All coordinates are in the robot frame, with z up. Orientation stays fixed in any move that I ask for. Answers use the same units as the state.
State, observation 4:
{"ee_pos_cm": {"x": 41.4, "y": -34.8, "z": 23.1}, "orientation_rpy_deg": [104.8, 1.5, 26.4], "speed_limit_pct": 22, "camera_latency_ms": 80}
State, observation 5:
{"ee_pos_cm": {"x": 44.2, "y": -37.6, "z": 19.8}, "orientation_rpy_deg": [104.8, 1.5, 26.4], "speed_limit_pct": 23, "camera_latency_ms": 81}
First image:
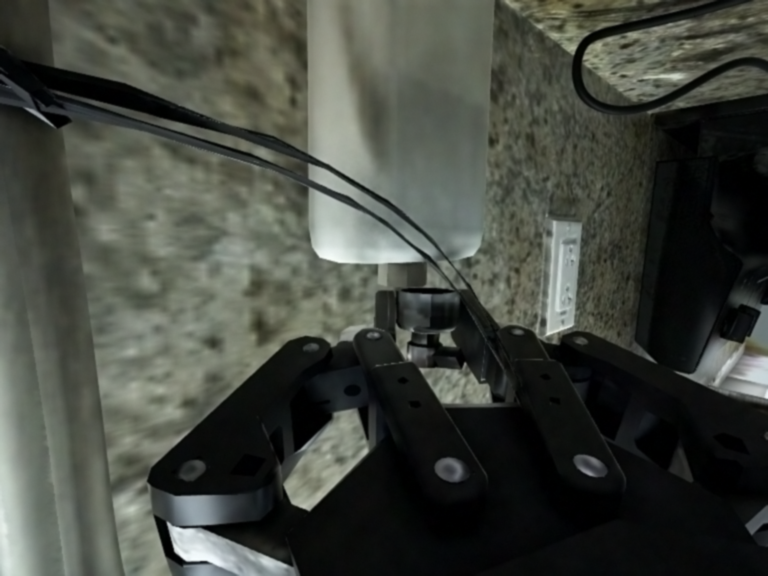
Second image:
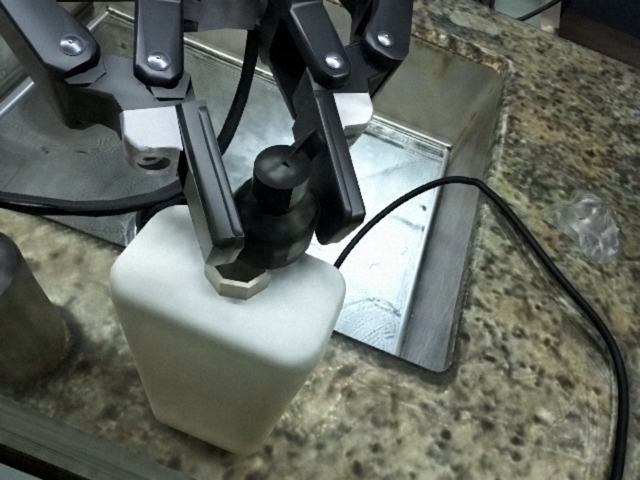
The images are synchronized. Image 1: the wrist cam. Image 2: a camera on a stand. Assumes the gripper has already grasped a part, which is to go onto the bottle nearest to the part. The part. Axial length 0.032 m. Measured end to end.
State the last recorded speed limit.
23%
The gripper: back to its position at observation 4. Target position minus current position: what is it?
{"x": -2.8, "y": 2.8, "z": 3.3}
